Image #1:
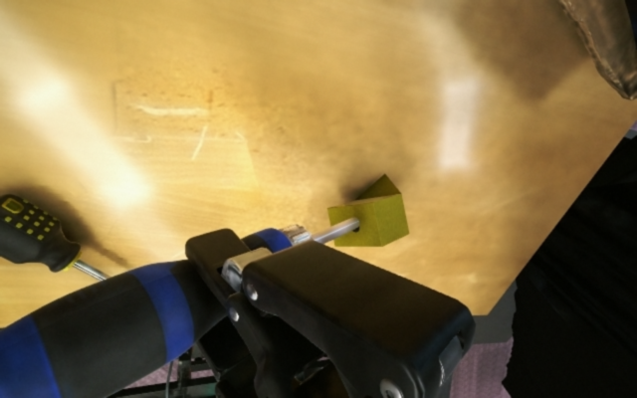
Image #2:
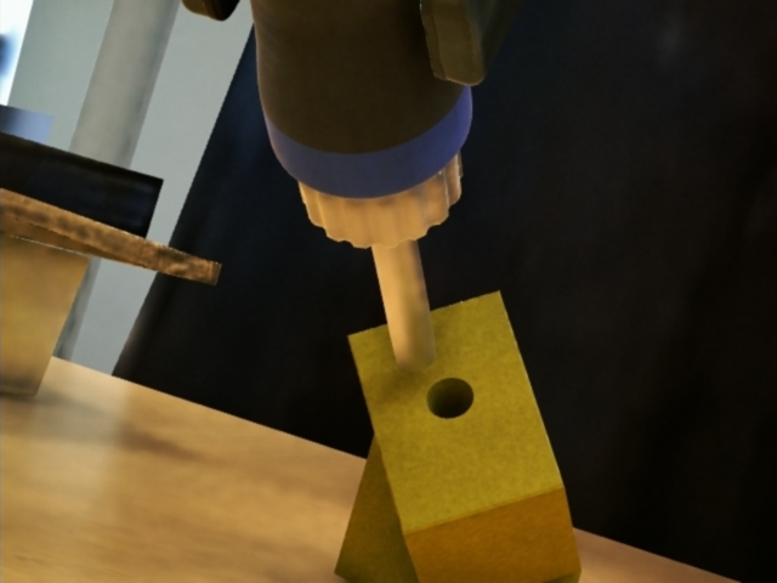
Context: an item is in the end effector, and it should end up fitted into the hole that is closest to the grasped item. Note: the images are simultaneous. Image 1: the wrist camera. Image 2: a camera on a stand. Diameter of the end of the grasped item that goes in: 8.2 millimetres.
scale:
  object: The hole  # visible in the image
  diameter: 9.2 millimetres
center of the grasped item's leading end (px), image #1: [355, 222]
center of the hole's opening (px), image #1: [354, 226]
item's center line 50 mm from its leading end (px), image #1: [304, 245]
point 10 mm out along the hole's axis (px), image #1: [345, 229]
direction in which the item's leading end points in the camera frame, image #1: [0.68, -0.22, 0.70]
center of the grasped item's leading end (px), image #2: [415, 355]
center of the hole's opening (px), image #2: [450, 398]
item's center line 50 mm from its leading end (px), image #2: [385, 195]
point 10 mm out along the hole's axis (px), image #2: [442, 371]
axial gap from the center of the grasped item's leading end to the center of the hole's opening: 6.8 mm
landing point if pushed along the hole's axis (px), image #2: [421, 373]
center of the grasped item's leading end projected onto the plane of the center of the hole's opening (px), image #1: [361, 220]
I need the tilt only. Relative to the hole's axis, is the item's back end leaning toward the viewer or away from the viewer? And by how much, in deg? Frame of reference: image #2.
away, 1.6°
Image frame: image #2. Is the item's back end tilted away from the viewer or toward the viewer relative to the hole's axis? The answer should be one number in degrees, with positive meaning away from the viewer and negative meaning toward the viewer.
1.6
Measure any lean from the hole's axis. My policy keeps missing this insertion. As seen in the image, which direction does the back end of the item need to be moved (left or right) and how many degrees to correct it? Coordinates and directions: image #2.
Left, 3.1 degrees
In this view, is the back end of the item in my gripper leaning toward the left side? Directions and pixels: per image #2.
No
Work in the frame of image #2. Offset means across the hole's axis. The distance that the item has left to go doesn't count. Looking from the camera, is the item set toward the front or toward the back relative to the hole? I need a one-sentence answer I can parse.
It is set toward the back.
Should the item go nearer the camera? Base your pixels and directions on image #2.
Yes
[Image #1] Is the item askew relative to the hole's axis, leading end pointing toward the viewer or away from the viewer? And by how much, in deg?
away, 0.9°
